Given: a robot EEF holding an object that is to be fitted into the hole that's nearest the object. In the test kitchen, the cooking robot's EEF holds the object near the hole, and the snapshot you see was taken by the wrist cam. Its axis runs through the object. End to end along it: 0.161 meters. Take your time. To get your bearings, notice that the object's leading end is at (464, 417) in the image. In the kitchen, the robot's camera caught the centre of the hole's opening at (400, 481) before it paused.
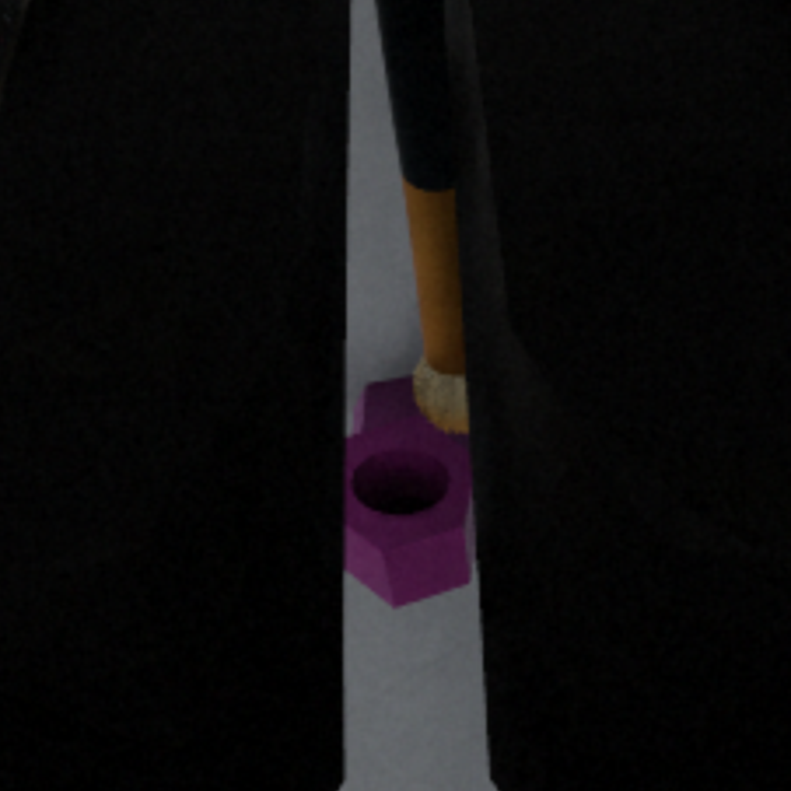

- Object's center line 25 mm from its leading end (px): (452, 311)
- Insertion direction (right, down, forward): [0.06, 0.67, 0.74]
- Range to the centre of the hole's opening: 19.6 cm
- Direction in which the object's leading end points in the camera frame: [0.07, 0.62, 0.78]
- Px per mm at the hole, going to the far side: 5.9
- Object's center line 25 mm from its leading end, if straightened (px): (452, 300)
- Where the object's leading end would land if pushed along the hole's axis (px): (471, 486)

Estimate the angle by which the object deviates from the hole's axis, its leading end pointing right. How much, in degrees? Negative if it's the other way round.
1

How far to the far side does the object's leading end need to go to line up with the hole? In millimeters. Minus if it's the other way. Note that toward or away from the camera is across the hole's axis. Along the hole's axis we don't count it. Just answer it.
2.4

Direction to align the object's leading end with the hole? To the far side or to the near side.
Far side

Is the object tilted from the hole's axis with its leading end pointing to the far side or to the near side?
Far side

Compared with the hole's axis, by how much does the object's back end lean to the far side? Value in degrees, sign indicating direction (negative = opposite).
-4
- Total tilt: 4°
